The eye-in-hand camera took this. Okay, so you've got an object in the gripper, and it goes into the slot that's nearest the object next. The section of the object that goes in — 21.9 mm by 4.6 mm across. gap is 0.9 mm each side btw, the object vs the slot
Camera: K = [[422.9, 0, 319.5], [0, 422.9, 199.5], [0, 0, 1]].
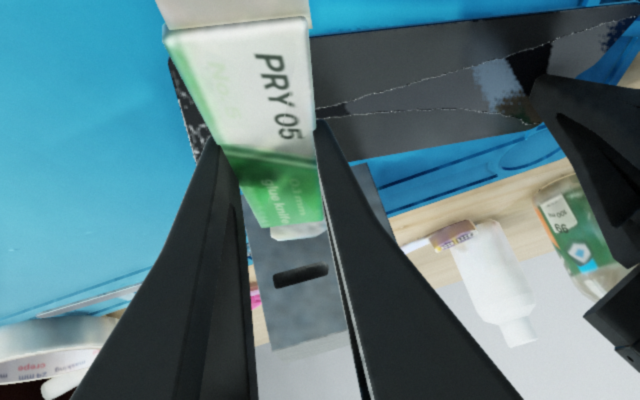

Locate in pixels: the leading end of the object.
(298, 238)

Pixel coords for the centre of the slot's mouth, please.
(301, 274)

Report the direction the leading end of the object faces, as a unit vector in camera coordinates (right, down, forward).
[0.04, 0.43, 0.90]

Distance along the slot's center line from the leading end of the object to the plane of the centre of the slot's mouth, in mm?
23.6 mm

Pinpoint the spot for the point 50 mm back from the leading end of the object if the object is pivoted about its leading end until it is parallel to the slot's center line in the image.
(282, 172)

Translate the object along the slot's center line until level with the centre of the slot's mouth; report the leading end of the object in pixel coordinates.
(303, 258)

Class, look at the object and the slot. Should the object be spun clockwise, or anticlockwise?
anticlockwise

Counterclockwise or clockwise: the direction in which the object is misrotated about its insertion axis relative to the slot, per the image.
clockwise

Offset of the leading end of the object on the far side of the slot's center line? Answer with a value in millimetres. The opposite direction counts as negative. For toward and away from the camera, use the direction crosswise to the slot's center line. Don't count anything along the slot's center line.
6.4
